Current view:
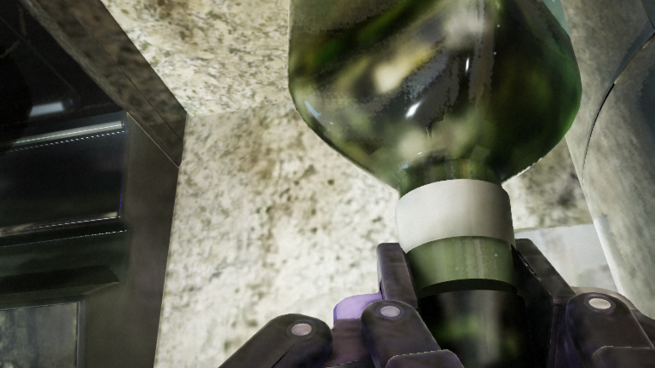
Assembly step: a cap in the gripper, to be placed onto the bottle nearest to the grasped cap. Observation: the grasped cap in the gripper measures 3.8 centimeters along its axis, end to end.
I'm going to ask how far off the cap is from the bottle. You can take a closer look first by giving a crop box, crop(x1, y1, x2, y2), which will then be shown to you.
crop(330, 138, 560, 368)
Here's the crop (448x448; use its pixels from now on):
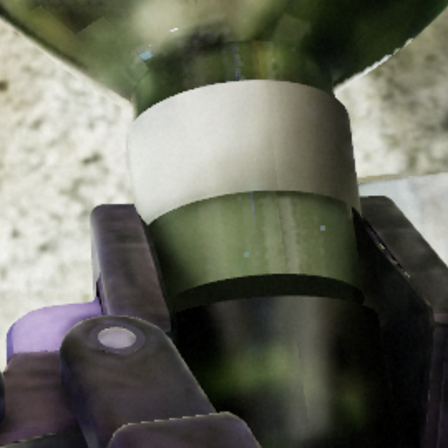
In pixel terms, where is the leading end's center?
(259, 330)
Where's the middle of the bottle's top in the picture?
(258, 309)
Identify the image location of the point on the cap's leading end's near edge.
(255, 297)
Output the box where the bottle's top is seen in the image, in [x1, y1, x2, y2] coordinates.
[155, 273, 365, 341]
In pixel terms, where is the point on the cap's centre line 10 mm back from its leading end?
(268, 407)
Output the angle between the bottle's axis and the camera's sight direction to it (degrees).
72 degrees
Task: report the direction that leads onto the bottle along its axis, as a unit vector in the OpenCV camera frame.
[-0.01, -0.87, 0.49]
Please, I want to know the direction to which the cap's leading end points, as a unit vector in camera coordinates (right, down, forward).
[-0.02, -0.89, 0.45]
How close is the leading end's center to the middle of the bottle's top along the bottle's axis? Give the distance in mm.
2.6 mm
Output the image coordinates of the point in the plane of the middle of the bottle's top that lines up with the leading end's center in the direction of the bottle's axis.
(256, 311)
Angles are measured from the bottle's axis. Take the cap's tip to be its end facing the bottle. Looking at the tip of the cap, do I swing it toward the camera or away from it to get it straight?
Away
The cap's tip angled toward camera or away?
toward
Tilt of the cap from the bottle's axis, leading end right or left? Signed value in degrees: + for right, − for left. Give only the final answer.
0
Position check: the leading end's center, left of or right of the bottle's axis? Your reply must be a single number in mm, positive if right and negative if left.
-0.3
